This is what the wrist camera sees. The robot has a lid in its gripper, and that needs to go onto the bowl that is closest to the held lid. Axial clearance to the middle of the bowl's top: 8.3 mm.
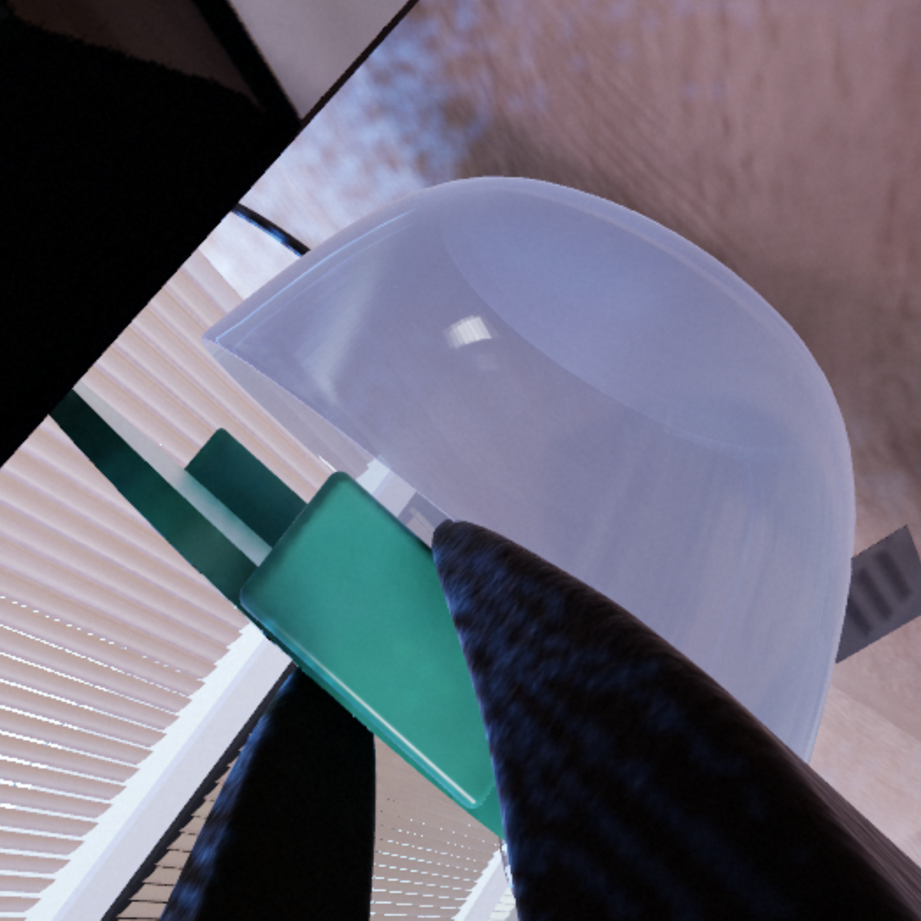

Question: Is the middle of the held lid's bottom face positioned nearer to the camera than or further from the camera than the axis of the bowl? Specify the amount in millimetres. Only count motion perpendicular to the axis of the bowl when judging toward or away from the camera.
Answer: Can't tell exactly from this view: somewhere between 1 mm further and 19 mm further. A closer look or another angle would help.
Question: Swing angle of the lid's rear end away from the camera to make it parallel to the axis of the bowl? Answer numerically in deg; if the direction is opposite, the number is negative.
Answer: 3
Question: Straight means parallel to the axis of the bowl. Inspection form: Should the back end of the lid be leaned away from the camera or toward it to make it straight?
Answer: The back end should be leaned 3° away from the camera.
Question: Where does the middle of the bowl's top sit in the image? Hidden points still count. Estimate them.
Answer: (438, 545)
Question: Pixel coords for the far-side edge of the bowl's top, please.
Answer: (417, 545)
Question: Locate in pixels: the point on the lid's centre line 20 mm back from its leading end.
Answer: (271, 569)
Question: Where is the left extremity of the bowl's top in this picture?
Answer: (205, 349)
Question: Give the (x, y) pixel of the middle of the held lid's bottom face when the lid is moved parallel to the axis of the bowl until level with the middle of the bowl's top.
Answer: (347, 471)
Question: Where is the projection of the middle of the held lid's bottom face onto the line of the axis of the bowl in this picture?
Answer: (415, 577)
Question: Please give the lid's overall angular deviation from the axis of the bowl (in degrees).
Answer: 3 degrees
